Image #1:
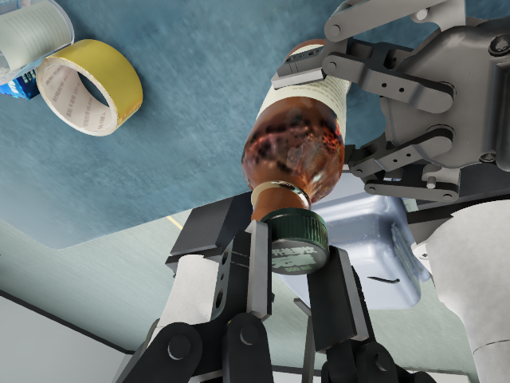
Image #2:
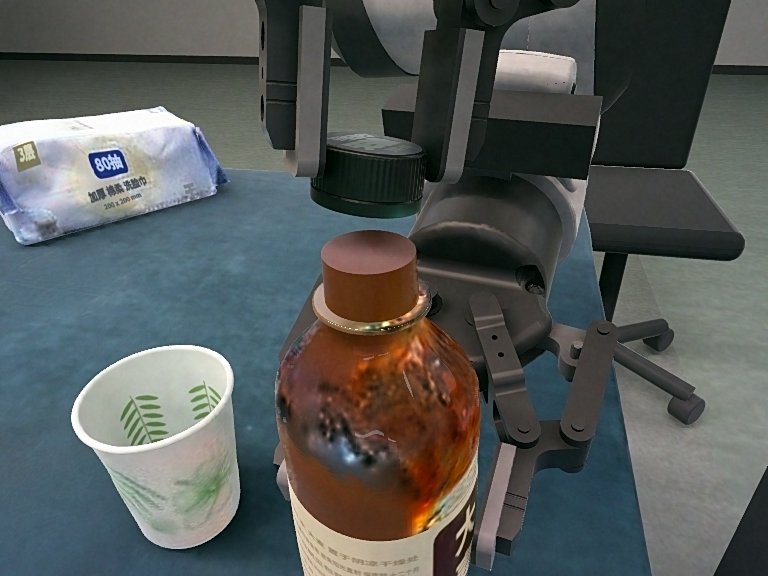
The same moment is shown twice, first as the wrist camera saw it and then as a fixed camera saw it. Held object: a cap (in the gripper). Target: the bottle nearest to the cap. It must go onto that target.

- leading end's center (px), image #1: [291, 228]
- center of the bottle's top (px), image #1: [275, 224]
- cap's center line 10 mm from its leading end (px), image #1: [292, 247]
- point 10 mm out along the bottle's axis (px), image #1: [271, 240]
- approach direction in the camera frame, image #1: [0.23, -0.71, 0.67]
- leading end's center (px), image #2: [365, 201]
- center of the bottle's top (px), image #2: [368, 250]
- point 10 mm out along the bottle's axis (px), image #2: [367, 215]
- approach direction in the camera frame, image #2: [0.02, 0.86, 0.52]
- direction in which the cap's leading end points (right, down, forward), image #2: [-0.12, 0.90, 0.41]
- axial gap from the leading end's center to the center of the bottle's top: 8.3 mm
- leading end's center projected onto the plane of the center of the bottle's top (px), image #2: [366, 228]
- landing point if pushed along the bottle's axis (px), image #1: [294, 214]
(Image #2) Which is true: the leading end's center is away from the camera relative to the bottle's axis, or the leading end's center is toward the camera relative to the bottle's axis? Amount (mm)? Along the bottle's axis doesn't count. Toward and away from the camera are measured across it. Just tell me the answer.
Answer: 13.5 mm away
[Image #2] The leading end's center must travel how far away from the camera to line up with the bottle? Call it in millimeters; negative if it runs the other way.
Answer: -13.5
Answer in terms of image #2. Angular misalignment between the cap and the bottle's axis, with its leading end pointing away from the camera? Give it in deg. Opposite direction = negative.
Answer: -6
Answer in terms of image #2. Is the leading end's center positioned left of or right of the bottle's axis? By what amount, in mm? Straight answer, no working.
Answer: 0.3 mm left
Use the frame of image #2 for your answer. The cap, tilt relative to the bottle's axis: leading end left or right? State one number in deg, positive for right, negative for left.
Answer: -8
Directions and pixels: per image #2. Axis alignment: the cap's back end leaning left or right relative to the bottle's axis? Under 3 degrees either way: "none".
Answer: right
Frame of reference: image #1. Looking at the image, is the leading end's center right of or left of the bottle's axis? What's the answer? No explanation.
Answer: right
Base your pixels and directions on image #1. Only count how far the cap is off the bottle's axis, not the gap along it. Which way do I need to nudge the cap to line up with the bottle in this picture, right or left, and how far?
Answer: Left, 8.1 mm
